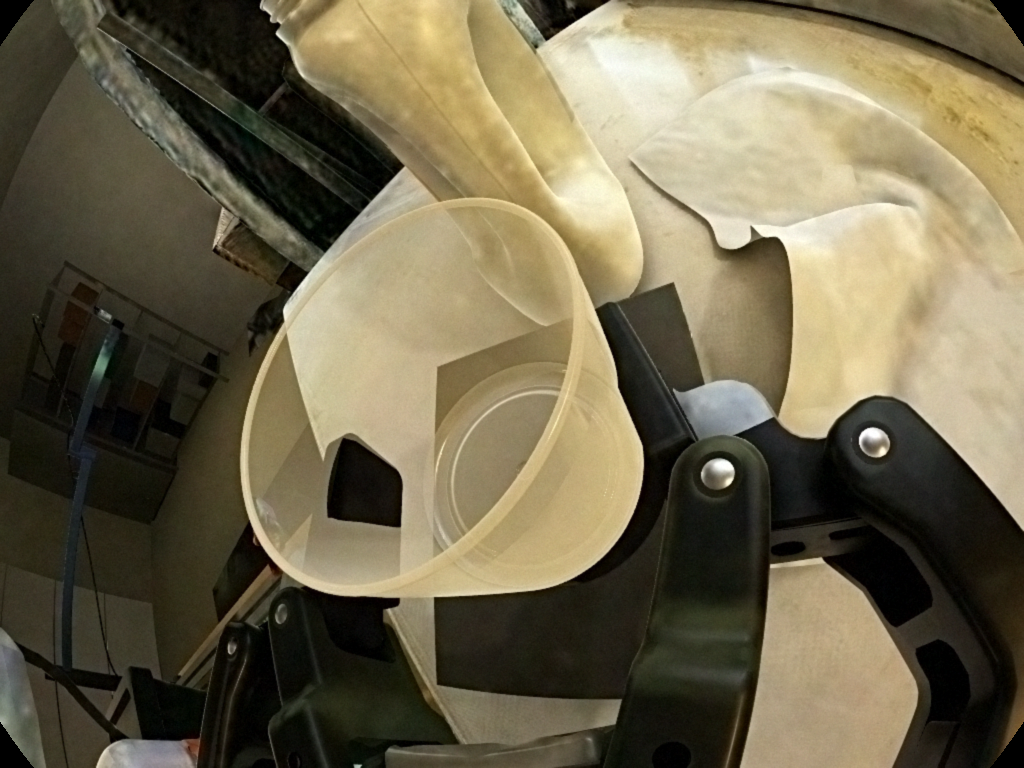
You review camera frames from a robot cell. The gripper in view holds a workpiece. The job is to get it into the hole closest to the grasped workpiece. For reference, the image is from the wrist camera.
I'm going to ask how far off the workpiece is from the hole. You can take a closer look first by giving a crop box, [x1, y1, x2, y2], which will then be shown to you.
[120, 148, 740, 768]
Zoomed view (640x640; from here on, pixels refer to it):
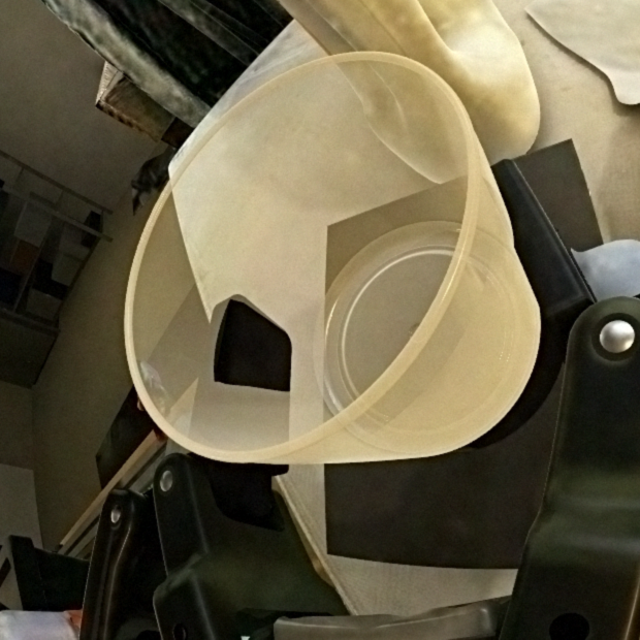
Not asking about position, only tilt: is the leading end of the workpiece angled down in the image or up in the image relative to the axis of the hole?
Down
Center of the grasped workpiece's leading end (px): (420, 334)
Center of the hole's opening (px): (450, 334)
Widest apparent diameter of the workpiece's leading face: 230 px
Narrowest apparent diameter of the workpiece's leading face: 203 px
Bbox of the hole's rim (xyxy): [356, 227, 566, 451]
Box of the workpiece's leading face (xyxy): [324, 230, 537, 452]
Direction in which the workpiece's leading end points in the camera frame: [0.43, 0.43, 0.79]
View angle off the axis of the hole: 28°
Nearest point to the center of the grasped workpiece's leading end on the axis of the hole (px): (424, 321)
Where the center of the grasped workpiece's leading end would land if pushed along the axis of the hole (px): (447, 346)
